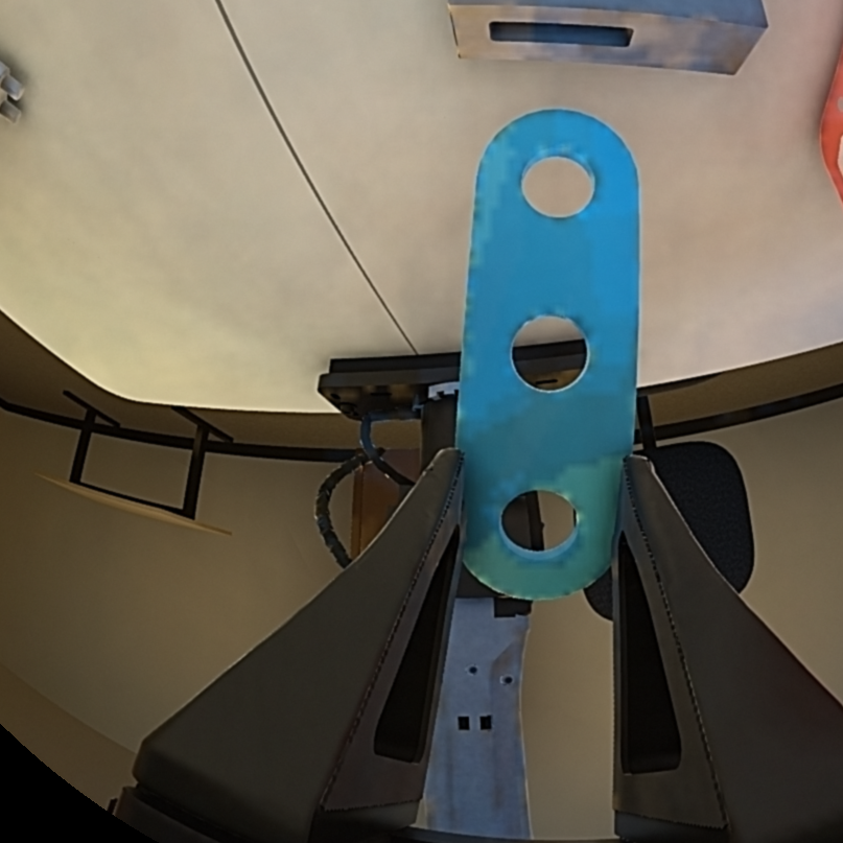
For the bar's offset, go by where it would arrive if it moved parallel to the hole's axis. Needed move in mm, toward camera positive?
5.0 mm

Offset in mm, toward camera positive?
-5.0 mm
